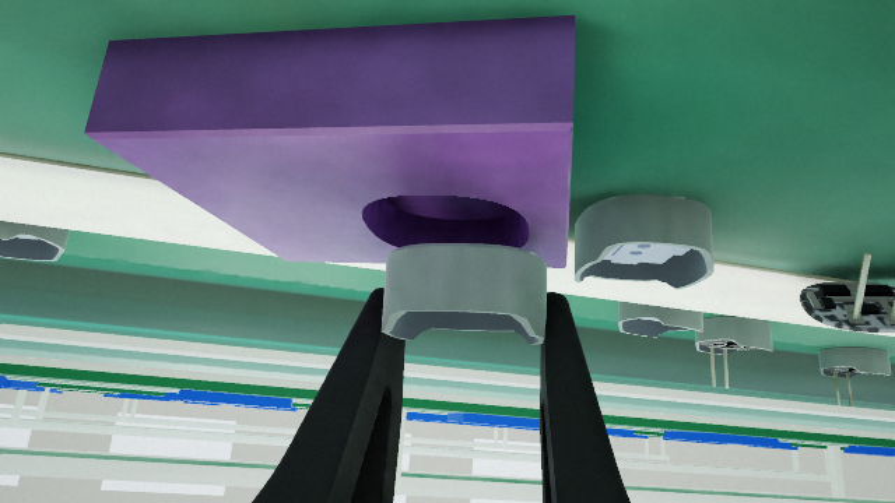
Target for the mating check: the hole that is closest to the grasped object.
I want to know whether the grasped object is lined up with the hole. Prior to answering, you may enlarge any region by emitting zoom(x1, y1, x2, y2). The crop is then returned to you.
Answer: zoom(250, 20, 640, 410)
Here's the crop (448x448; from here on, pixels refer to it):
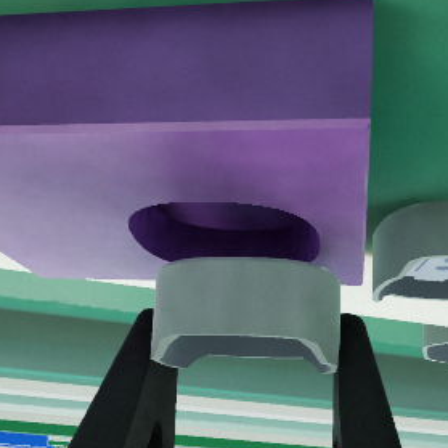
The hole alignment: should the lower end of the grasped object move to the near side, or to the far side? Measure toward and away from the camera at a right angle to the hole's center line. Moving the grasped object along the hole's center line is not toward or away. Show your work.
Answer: Leading end at (249, 280), hole at (226, 242)
Gap along the axis ≈ 4.8 mm
Pushed straight in, it lands at (252, 247)
Its miss has a component of 3.9 px to the far side
Scale that way ≈ 2.2 px/mm
Offset = 3.9 / 2.2 = 1.8 mm
=> near side
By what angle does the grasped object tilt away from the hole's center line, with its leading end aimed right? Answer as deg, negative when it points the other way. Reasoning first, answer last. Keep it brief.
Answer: Leading end at (249, 280)
10 mm back along its center line: (247, 351)
If it were straight, that would be at (245, 350)
The difference has a component of 2.1 px right
At about 7.3 px/mm, that's 2.1 / 7.3 = 0.3 mm
Its back end leans asin(0.3 / 10) = 2° that way, so its leading end points left
=> -2
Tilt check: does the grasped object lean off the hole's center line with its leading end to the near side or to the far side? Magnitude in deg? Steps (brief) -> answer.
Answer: If it were straight, the grasped object would be seen about 75° from end-on
It's seen about 78° from end-on
Its back end leans 78 - 75 = 3° to the far side, so its leading end points to the near side
=> near side, 3 deg
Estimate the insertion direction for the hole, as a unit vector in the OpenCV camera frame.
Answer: [0.07, -0.96, 0.28]
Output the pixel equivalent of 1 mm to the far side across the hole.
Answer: 2.2
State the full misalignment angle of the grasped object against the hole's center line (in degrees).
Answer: 4 deg
